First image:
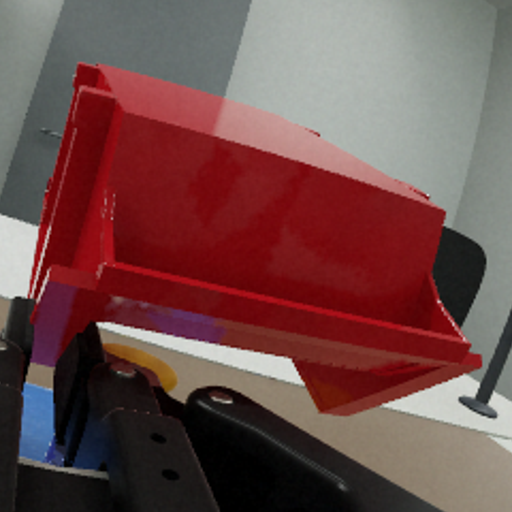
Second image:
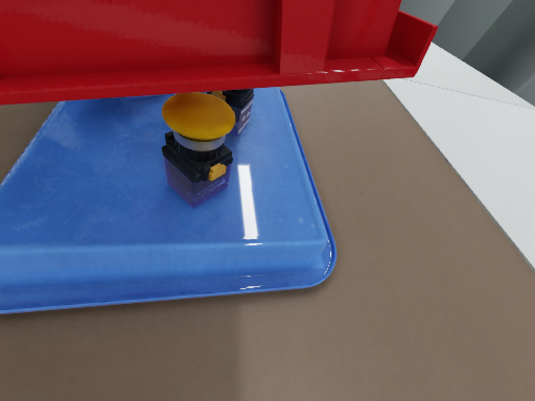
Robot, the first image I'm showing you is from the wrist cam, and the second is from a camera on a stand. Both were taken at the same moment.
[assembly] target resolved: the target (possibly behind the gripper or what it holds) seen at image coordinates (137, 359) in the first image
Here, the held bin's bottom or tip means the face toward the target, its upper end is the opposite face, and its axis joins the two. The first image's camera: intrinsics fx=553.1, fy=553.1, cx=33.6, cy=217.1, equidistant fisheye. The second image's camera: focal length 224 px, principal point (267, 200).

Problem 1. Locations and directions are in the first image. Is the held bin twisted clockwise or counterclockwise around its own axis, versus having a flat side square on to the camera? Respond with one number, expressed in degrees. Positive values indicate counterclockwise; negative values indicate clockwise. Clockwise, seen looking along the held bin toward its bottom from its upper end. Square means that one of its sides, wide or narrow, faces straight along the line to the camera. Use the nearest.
17

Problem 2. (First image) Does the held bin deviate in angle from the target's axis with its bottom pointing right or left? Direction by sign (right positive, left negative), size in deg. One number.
0

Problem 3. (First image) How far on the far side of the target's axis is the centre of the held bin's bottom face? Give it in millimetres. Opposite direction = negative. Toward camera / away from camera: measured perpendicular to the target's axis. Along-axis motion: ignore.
-3.3

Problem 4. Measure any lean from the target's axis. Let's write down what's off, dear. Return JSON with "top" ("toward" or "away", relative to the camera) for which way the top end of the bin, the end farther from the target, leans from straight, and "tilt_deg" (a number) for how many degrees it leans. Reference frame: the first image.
{"top": "toward", "tilt_deg": 14}

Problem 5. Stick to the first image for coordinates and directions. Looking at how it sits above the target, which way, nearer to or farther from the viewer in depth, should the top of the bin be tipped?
Away from the viewer

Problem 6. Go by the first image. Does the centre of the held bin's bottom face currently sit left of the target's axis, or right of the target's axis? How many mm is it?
right, 0.7 mm
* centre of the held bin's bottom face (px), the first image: (166, 288)
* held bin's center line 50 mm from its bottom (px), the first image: (206, 172)
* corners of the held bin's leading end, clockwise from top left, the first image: (43, 200), (241, 248), (347, 419), (15, 361)
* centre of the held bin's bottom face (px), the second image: (192, 36)
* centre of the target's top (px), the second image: (200, 108)
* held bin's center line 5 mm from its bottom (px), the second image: (189, 22)
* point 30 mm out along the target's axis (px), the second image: (200, 47)
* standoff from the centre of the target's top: 33.7 mm
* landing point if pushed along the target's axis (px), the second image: (193, 106)
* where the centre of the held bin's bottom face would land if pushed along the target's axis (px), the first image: (138, 362)
